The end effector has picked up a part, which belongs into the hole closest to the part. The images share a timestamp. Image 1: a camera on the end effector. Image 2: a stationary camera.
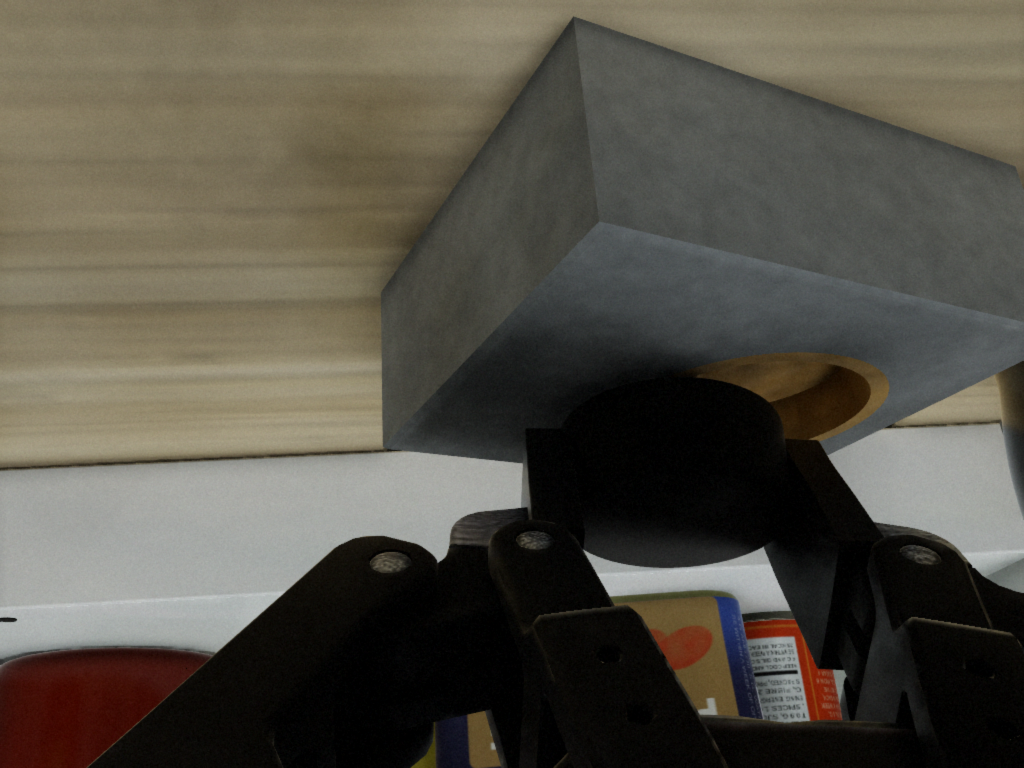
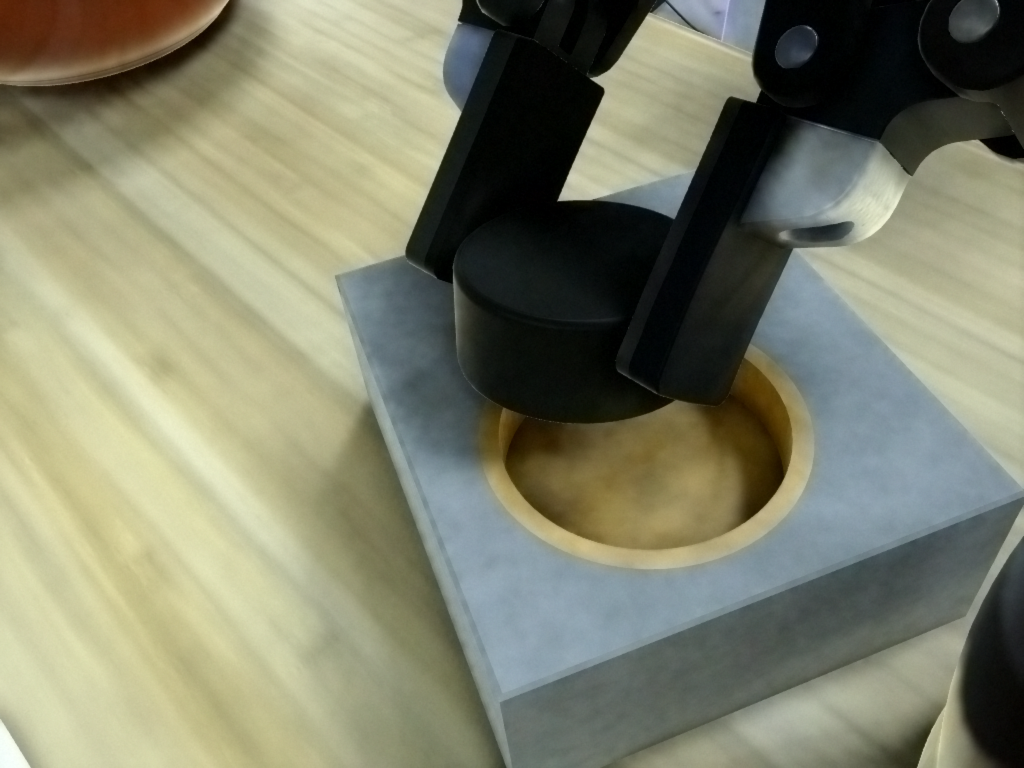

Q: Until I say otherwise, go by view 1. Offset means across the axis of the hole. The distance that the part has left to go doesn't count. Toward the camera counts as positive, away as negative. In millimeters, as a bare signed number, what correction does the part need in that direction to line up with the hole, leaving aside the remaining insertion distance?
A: -6.9
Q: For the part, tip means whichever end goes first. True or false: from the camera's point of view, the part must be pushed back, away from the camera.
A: True
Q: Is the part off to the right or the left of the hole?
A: It's off to the left.
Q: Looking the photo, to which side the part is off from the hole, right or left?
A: Left
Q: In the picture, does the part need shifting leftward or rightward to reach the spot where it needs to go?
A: It needs shifting rightward.
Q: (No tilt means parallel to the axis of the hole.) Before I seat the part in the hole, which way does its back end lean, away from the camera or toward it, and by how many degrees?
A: Toward the camera, by 10 degrees.
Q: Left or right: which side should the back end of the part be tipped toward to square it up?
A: Right
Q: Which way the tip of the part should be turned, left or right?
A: It should be turned to the left.
